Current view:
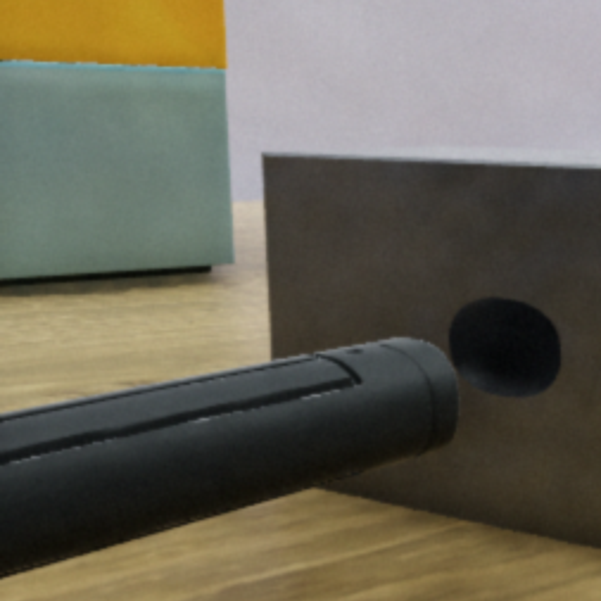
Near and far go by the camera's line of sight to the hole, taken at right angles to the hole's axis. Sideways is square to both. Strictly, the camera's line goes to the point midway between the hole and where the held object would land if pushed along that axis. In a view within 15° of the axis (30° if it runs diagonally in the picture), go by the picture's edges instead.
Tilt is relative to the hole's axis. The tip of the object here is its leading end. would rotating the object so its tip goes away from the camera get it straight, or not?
yes
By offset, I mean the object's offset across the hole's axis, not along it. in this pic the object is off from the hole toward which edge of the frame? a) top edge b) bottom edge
b
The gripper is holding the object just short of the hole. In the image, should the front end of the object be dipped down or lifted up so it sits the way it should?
up
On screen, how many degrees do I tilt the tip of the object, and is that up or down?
7.7°, up
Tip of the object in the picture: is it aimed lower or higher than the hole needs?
lower
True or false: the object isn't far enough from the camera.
False
